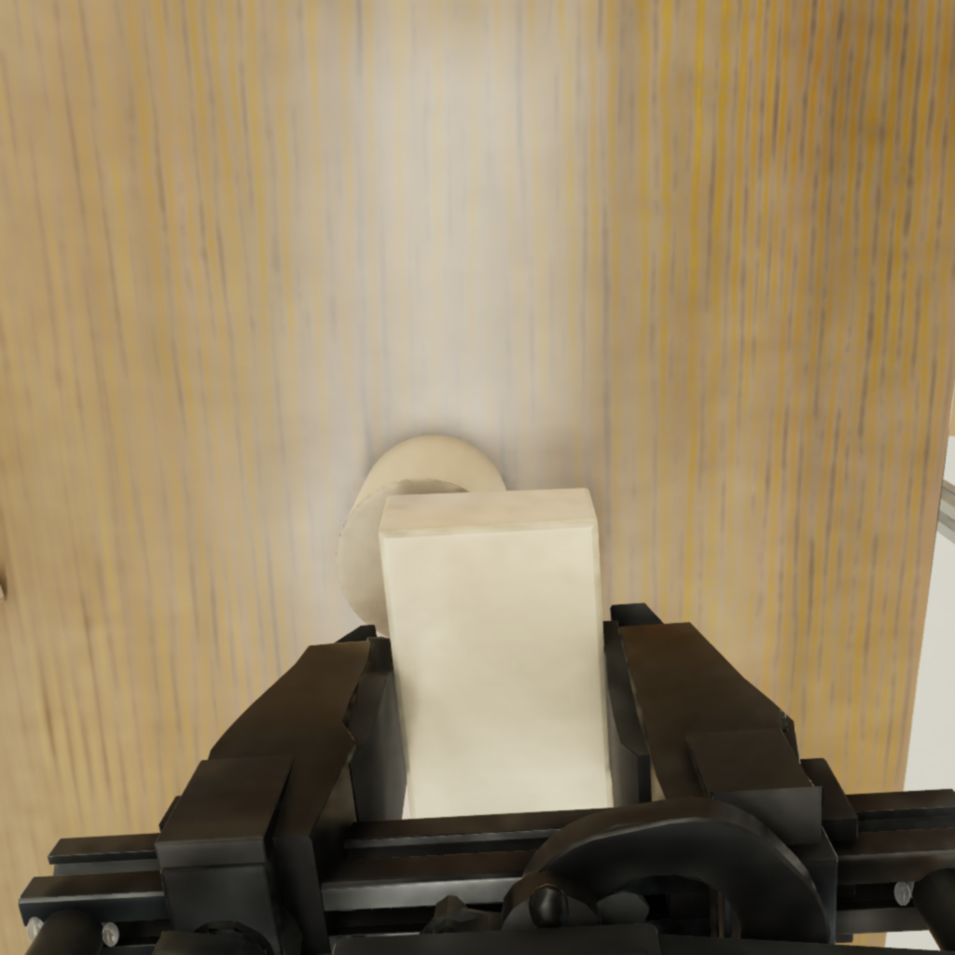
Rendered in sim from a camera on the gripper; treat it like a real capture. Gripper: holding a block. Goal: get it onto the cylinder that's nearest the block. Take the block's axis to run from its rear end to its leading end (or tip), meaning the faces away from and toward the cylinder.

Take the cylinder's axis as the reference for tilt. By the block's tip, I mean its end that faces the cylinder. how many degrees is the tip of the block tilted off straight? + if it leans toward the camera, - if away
+2°
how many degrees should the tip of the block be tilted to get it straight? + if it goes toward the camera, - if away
-2°
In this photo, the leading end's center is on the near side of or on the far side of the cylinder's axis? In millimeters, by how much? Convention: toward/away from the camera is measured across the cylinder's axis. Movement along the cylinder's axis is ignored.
Far side, 12 mm
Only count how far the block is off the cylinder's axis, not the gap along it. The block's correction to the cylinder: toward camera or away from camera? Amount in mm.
Toward camera, 12 mm.
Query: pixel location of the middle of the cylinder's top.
[422, 564]
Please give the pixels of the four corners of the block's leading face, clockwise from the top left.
[386, 496], [589, 481], [606, 823], [427, 833]
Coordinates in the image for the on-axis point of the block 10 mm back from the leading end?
[502, 704]
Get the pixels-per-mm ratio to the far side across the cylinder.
5.6
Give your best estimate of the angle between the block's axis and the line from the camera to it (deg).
30°
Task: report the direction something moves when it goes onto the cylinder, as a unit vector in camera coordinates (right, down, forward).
[0.02, -0.28, 0.96]
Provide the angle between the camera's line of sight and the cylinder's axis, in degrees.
22°
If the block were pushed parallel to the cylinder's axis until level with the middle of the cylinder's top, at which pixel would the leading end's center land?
[502, 638]
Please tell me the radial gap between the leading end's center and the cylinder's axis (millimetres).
19 mm
